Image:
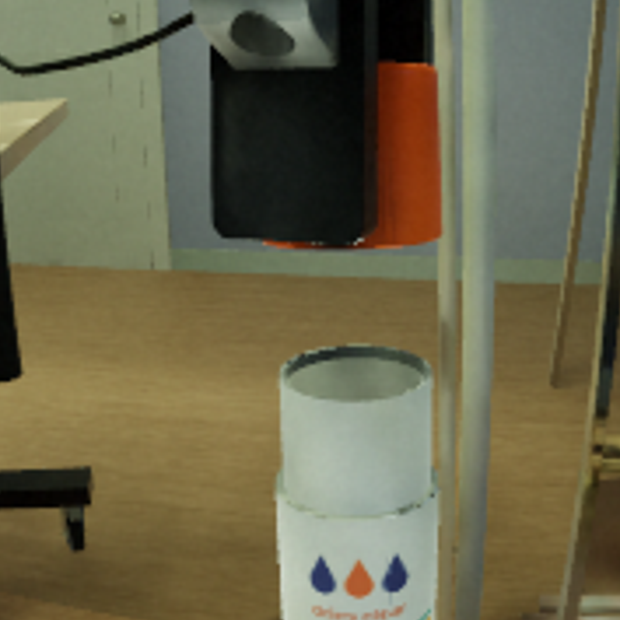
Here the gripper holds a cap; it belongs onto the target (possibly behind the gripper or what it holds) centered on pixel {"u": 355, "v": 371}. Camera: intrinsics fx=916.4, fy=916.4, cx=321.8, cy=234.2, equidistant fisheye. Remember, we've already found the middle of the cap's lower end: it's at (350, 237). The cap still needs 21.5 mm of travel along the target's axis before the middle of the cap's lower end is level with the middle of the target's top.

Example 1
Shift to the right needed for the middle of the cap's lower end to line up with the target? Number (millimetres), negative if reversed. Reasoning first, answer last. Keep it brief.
Bottom at (350, 237), target at (355, 371)
Gap along the axis ≈ 21.5 mm
Pushed straight on, it lands at (353, 371)
Its miss has a component of 2.2 px to the left
Scale that way ≈ 6.41 px/mm
Offset = 2.2 / 6.41 = 0.3 mm
Answer: 0.3
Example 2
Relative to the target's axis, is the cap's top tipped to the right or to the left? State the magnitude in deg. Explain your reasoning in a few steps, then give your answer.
Bottom at (350, 237)
10 mm back along its center line: (349, 170)
If it were straight, that would be at (349, 171)
The difference has a component of 0.5 px to the left
At about 6.77 px/mm, that's 0.5 / 6.77 = 0.1 mm
Its top leans asin(0.1 / 10) = 1° that way, so its bottom points to the right
Answer: 1° left
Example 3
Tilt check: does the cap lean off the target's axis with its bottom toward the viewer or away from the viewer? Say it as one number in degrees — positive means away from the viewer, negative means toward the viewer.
-6
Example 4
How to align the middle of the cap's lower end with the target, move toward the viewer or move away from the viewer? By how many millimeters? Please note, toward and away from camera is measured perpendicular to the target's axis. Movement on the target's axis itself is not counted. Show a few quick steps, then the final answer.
Bottom at (350, 237), target at (355, 371)
Gap along the axis ≈ 21.5 mm
Pushed straight on, it lands at (353, 371)
Its miss has a component of 0.3 px toward the viewer
Scale that way ≈ 2.37 px/mm
Offset = 0.3 / 2.37 = 0.1 mm
Answer: 0.1 mm away
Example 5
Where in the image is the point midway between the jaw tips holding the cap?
(333, 226)
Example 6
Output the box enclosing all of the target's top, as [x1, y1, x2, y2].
[280, 344, 432, 401]
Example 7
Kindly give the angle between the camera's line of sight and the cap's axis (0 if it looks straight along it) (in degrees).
83
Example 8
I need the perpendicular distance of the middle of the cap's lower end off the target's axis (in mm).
0.4
